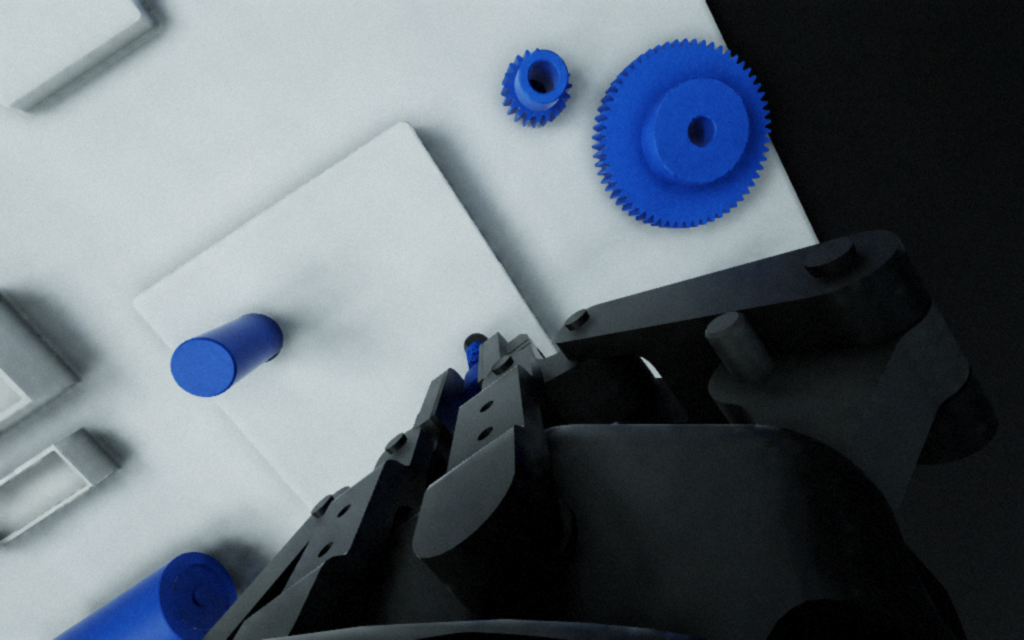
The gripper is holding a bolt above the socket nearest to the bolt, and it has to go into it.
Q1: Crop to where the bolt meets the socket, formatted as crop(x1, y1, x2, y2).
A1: crop(410, 300, 510, 400)
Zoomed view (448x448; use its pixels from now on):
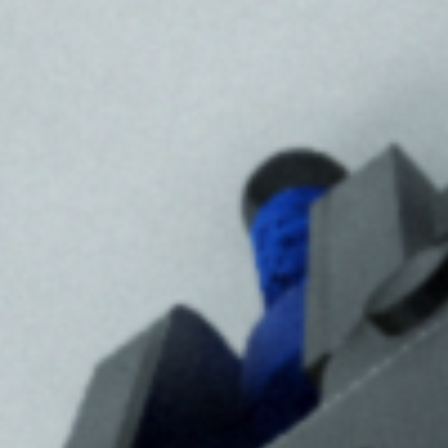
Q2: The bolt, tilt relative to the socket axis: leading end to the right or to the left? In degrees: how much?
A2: Hard to tell from this view: somewhere between 16 degrees left and 19 degrees right. A closer look or another angle would help.
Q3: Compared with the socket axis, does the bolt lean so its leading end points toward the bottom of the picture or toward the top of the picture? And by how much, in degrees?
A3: Can't tell exactly from this view: somewhere between 17 degrees up and 19 degrees down. I'd look again from closer, or from another side.
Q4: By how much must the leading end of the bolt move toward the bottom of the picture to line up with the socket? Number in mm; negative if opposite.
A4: -0.4
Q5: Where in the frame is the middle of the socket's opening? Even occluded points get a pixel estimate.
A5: [300, 206]
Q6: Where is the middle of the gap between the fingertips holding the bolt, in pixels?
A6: [346, 399]
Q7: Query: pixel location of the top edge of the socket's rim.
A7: [300, 149]
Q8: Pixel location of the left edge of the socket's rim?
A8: [242, 207]
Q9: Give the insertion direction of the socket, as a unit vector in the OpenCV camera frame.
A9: [-0.13, -0.18, 0.97]
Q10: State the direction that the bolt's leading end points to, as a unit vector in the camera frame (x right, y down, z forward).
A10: [-0.17, -0.37, 0.91]
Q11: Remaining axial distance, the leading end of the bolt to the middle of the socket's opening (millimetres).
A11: Unclear when looking along the axis: about 0 to 13 mm. A side view would settle it.
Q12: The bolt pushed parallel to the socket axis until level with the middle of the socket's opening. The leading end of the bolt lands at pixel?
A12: [299, 211]
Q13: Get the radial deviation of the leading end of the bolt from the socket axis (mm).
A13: 0.4 mm
